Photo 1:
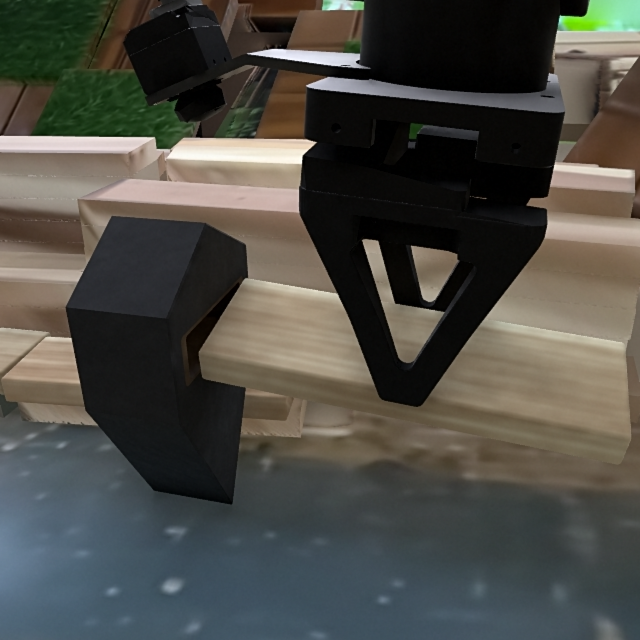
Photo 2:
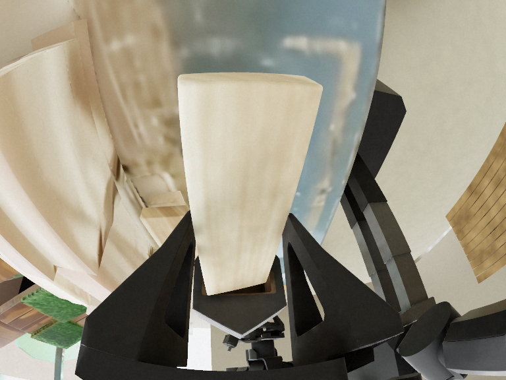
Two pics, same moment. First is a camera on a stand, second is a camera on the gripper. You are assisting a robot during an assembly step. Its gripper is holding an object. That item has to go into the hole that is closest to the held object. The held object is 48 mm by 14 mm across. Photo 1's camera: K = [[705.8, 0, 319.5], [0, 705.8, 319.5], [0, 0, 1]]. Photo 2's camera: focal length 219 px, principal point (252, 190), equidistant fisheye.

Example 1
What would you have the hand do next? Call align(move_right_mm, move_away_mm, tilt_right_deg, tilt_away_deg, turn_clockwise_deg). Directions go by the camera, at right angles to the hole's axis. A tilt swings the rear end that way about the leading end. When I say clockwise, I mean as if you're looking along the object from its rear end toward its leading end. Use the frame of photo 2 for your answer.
align(2.7, -0.1, 0, -4, 13)
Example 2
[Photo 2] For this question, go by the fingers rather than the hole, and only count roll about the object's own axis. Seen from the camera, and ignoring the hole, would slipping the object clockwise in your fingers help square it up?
Yes
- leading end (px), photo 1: (223, 325)
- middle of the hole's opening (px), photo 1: (216, 327)
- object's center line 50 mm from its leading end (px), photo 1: (348, 348)
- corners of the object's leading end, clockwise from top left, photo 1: (244, 276), (246, 303), (201, 380), (196, 352)
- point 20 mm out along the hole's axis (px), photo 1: (265, 332)
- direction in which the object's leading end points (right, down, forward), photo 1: [-0.96, -0.17, 0.22]
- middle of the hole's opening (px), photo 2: (238, 283)
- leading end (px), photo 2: (235, 282)
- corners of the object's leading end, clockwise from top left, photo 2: (204, 280), (261, 268), (266, 282), (207, 296)
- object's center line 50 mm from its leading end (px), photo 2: (237, 249)
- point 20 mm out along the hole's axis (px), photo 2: (239, 274)
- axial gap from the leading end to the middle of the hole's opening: 1.9 mm
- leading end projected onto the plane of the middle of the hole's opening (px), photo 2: (235, 282)
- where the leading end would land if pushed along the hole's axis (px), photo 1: (219, 325)
